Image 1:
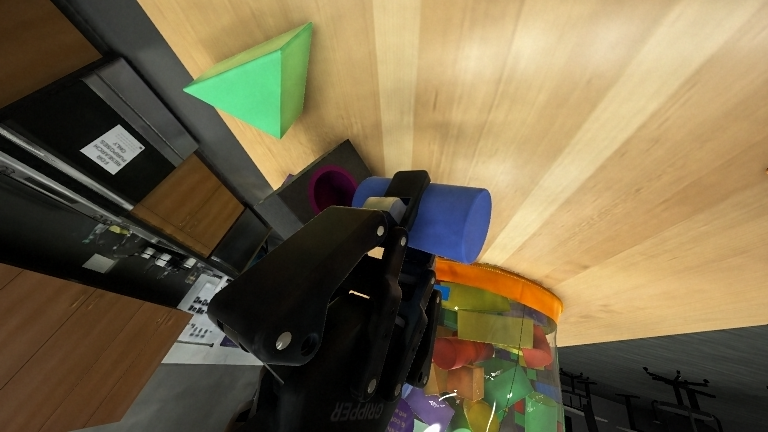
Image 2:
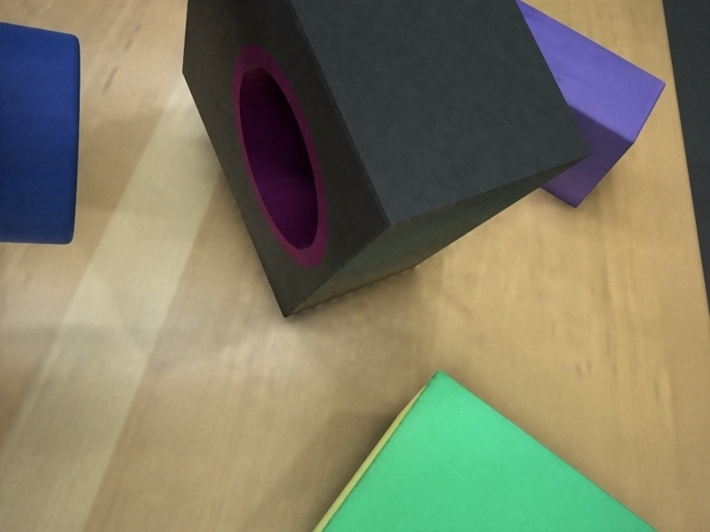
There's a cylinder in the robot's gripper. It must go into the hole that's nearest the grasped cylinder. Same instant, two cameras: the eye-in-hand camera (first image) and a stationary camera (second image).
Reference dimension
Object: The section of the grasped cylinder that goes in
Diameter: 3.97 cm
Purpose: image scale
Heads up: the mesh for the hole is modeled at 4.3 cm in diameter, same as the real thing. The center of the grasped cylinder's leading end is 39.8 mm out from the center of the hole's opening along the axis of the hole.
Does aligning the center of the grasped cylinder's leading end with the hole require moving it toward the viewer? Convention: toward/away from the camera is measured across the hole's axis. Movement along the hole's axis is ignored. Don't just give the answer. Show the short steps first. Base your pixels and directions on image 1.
Image 1: leading end at (371, 204), hole at (337, 196)
Image 2: leading end at (75, 143), hole at (275, 162)
Let g be the gap along the axis, d the offset away from image 1's camera, and s the offset downward in image 1
s ≈ 14.2 mm
In image 1 it looks 19.8 mm out along the axis: 0.6 g + 0.8 d - 0.05 s = 19.8
In image 2 it looks 36.1 mm out along the axis: 0.95 g + 0.31 d - 0.02 s = 36.1
Solving: g = 39.6 mm, d = -4.1 mm
=> No
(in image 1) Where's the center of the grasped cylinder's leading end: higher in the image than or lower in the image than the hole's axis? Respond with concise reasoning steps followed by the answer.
Leading end at (371, 204), hole at (337, 196)
Gap along the axis ≈ 39.8 mm
Pushed straight in, it lands at (338, 213)
Its miss has a component of 17.3 px toward the bottom of the picture
Scale that way ≈ 1.22 px/mm
Offset = 17.3 / 1.22 = 14.2 mm
=> Lower
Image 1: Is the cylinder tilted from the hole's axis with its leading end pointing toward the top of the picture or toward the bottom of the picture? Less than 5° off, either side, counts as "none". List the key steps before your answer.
Leading end at (371, 204)
50 mm back along its center line: (435, 219)
If it were straight, that would be at (431, 188)
The difference has a component of 31.2 px toward the bottom of the picture
At about 1.76 px/mm, that's 31.2 / 1.76 = 17.7 mm
Its rear end leans asin(17.7 / 50) = 21° that way, so its leading end points toward the top of the picture
=> Up
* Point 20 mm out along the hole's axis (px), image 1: (352, 190)
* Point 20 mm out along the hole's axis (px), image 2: (192, 185)
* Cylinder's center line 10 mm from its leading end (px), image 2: (17, 136)
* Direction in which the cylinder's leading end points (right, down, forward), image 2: [0.89, 0.03, 0.45]
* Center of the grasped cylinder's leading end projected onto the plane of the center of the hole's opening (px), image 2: (264, 98)
